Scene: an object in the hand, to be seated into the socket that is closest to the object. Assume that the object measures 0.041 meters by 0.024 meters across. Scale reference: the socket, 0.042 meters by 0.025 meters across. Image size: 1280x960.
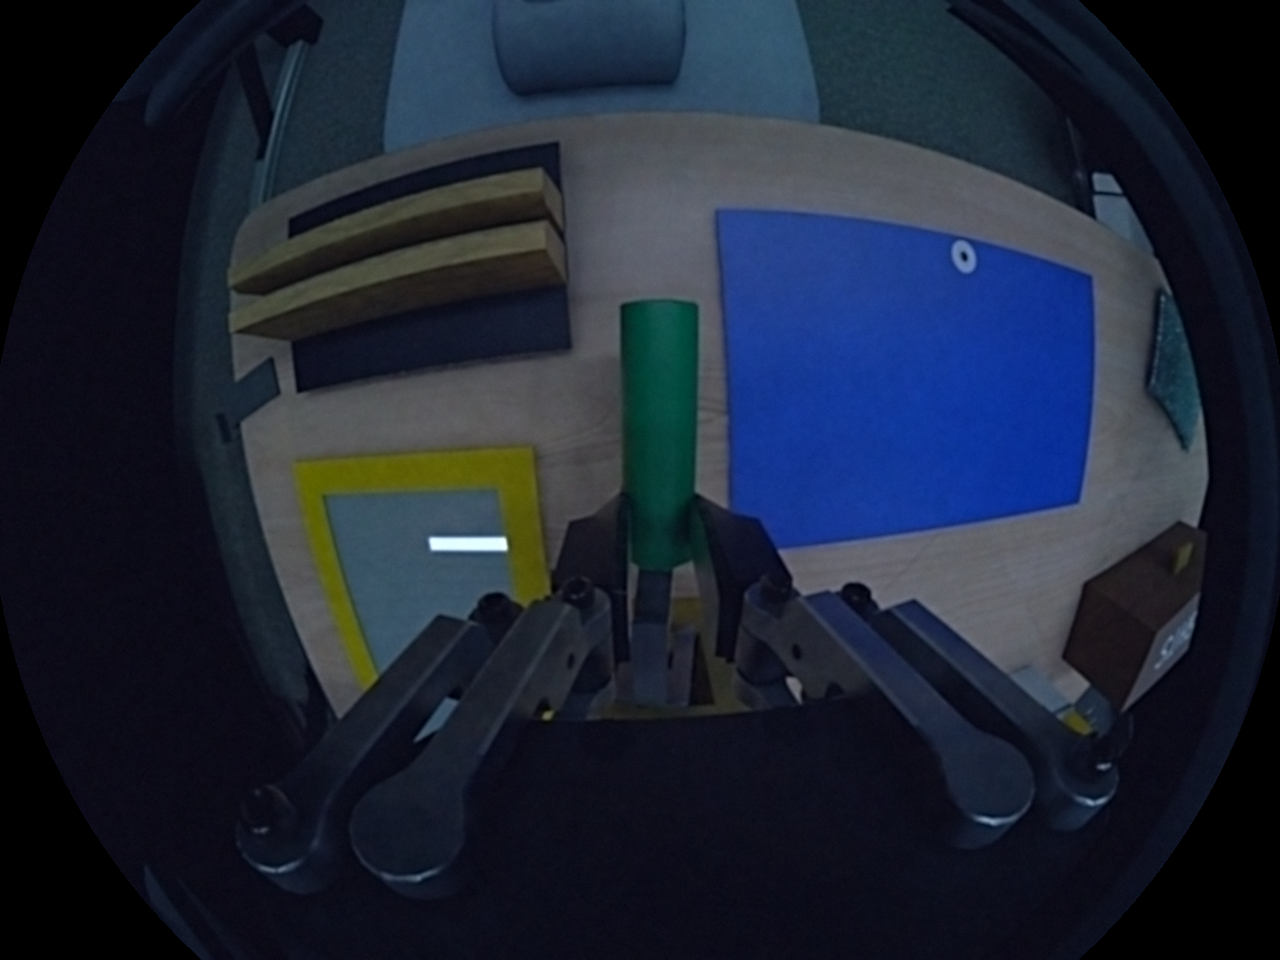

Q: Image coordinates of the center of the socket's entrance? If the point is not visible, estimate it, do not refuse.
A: x=671, y=665
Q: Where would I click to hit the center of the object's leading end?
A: x=656, y=665
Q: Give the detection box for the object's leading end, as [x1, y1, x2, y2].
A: [610, 627, 694, 710]
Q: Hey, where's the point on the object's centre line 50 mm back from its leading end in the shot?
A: x=658, y=534
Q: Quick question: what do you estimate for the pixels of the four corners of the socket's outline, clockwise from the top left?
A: x=635, y=632, x=699, y=631, x=715, y=705, x=636, y=707
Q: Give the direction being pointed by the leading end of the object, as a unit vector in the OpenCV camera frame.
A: [0.00, 0.95, 0.31]
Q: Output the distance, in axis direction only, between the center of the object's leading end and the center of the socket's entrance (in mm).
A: 2.2 mm
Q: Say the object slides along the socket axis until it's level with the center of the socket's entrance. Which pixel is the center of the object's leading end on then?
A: x=656, y=669
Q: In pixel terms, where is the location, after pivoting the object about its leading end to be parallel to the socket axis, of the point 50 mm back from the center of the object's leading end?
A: x=659, y=532
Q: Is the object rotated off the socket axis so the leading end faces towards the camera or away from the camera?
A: away
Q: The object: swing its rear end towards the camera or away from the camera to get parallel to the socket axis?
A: away
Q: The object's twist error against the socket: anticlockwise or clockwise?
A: The twist error is clockwise.
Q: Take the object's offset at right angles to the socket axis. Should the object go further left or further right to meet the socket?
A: right
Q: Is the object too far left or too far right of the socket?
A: left
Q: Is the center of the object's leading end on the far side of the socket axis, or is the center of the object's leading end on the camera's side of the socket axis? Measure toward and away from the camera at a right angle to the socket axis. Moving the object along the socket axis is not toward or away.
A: camera's side
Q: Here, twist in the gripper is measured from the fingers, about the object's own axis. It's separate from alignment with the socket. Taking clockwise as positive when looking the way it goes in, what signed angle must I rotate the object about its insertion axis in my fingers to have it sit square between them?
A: -9.3°
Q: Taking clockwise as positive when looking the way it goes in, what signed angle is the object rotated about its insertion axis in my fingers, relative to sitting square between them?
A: 9.3°
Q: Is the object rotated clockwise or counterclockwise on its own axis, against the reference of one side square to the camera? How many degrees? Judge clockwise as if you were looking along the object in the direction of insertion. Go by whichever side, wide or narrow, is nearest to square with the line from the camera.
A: clockwise, 6.0°
